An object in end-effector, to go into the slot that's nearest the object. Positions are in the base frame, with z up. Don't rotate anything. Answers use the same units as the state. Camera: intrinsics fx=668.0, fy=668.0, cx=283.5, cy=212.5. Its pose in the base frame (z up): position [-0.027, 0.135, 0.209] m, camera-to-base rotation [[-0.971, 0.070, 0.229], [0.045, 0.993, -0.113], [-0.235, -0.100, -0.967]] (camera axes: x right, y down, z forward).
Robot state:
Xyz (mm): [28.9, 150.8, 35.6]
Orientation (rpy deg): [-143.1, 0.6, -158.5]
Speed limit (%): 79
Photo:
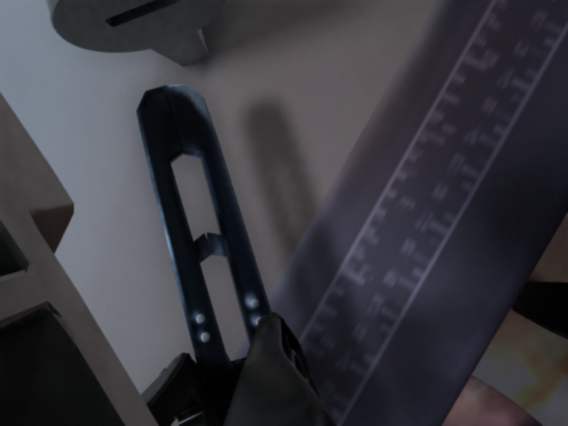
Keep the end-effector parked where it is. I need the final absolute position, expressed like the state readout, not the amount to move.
[28.9, 150.8, 35.6]
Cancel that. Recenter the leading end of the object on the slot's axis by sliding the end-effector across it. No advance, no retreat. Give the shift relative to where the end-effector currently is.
[-4.3, -1.1, 13.9]
